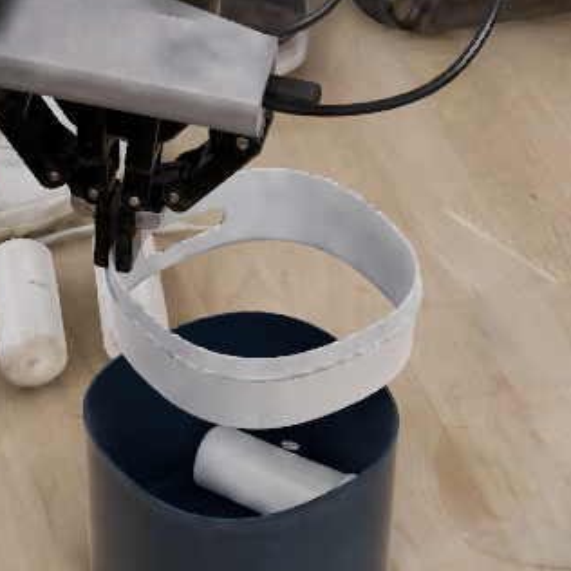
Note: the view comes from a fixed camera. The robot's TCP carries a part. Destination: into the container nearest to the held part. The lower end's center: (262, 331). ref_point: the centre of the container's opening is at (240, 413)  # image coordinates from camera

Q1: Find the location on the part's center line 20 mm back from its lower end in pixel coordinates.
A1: (263, 297)
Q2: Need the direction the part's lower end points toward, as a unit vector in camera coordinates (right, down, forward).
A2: [-0.05, 0.78, 0.63]
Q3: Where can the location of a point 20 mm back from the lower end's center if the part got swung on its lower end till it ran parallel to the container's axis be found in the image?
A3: (262, 297)
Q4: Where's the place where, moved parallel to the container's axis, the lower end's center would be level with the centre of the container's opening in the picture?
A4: (261, 365)
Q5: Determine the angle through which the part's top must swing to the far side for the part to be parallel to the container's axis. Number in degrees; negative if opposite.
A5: -1
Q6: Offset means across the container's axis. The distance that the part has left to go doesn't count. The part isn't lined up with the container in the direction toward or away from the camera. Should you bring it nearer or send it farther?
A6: Nearer
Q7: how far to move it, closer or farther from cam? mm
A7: closer, 33.2 mm
